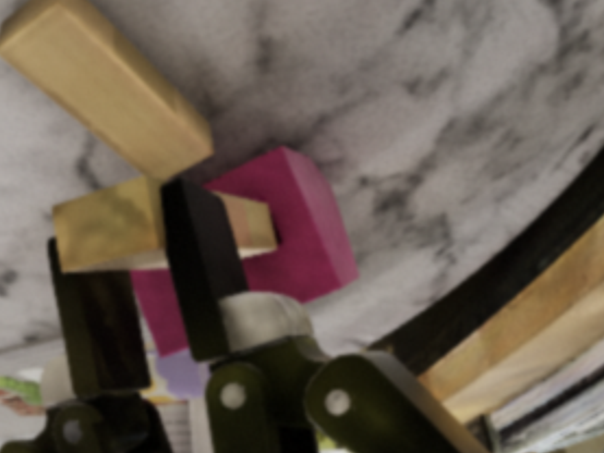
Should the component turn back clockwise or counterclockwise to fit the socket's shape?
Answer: counterclockwise
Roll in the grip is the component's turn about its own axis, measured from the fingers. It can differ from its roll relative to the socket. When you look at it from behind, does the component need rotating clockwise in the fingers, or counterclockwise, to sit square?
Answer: counterclockwise
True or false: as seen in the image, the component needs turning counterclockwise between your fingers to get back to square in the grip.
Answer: True
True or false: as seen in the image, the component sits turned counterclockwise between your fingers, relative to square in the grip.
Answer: False
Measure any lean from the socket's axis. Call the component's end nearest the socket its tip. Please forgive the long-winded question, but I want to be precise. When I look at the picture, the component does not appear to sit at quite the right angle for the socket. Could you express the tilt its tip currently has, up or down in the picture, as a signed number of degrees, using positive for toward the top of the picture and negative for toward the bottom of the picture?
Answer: -3°
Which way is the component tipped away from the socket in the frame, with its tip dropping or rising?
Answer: dropping
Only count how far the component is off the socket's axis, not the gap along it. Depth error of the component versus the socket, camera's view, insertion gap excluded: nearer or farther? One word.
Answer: nearer
